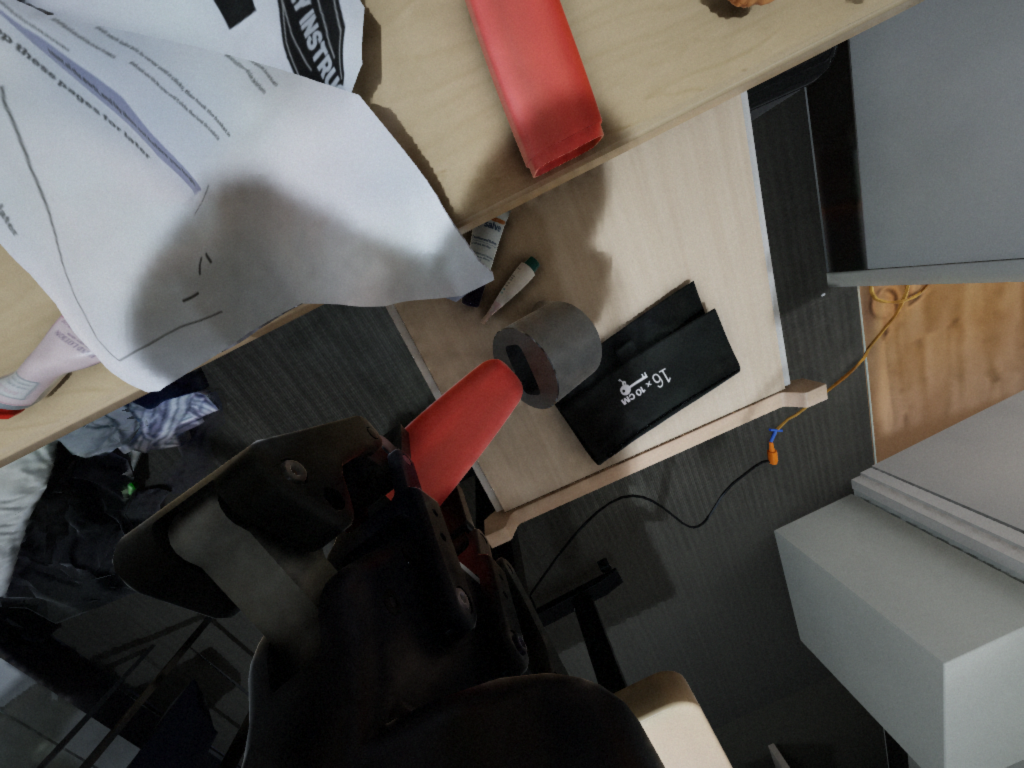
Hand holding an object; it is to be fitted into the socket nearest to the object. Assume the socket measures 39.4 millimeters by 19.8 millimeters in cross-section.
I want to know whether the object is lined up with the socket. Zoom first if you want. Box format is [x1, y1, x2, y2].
[260, 280, 600, 620]
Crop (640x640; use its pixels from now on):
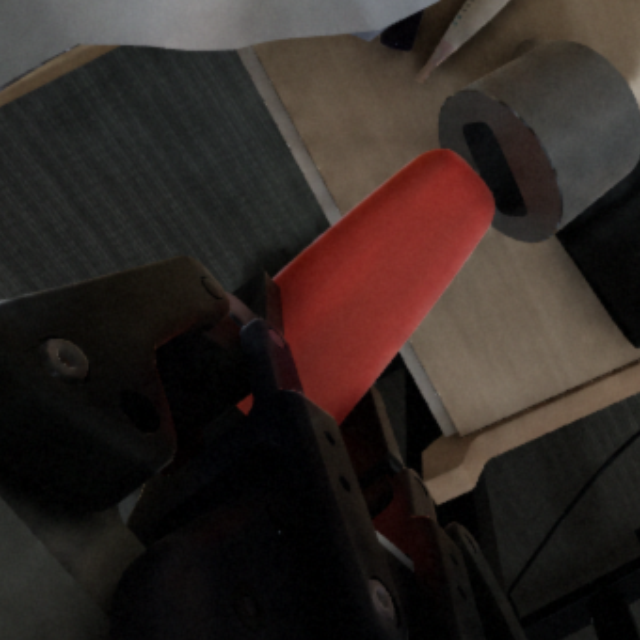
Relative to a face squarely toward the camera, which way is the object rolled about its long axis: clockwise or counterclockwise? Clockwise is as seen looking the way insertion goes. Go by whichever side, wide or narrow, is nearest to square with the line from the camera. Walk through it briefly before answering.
Across its leading end, its midline runs from (450, 152) to (486, 192)
Square to the camera, that would run from (448, 153) to (488, 191)
So it's rolled about 10° clockwise
So: clockwise
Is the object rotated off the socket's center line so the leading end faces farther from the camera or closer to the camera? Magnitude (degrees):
farther, 1 degree
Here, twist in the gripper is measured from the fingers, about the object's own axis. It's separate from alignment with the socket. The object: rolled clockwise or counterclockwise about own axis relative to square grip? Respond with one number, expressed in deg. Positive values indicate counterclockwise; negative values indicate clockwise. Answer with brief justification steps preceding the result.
Across its leading end, its midline runs from (450, 152) to (486, 192)
Square in the fingers, that would run from (454, 150) to (482, 193)
So it's rolled about 15° counterclockwise
So: +15
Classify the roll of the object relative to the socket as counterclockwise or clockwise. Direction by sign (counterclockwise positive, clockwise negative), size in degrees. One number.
+14
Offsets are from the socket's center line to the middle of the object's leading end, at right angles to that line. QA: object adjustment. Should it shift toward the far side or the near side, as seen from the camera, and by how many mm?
Near side, 3.3 mm
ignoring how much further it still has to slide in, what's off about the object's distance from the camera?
it's too far
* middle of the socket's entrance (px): (494, 170)
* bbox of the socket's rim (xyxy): [458, 119, 531, 217]
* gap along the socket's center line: 7.6 mm
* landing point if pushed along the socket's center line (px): (483, 163)
